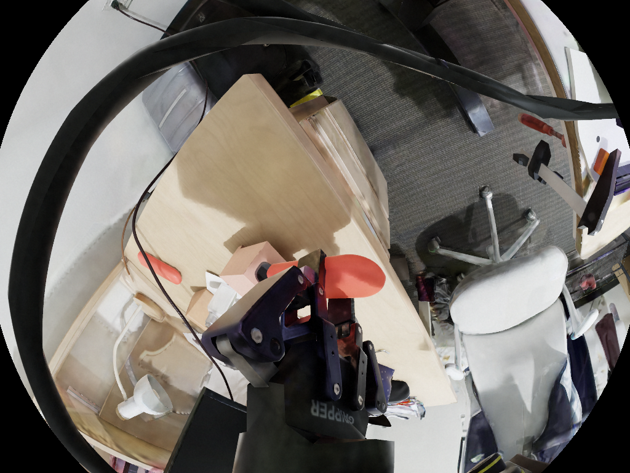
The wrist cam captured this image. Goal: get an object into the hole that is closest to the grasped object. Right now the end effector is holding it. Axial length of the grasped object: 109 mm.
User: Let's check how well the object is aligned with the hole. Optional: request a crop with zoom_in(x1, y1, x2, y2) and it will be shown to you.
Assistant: zoom_in(220, 170, 410, 360)
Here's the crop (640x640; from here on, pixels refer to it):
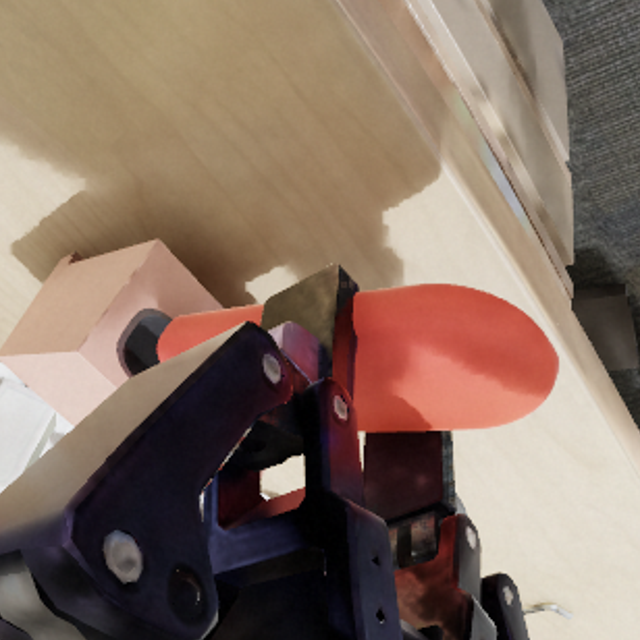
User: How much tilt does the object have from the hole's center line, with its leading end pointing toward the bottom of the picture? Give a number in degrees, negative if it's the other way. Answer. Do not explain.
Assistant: 0.3
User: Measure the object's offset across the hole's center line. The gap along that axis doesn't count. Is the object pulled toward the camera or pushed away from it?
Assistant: pushed
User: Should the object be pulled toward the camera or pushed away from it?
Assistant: pulled
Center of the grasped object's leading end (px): [210, 374]
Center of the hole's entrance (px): [181, 376]
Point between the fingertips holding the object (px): [361, 346]
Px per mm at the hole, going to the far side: 2.7
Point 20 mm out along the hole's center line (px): [221, 375]
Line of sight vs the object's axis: 36.4°
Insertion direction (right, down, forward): [-0.71, 0.17, 0.69]
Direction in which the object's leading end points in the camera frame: [-0.70, 0.17, 0.69]
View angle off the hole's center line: 34.6°
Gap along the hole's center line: 13 mm
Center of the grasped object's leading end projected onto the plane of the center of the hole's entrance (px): [186, 374]
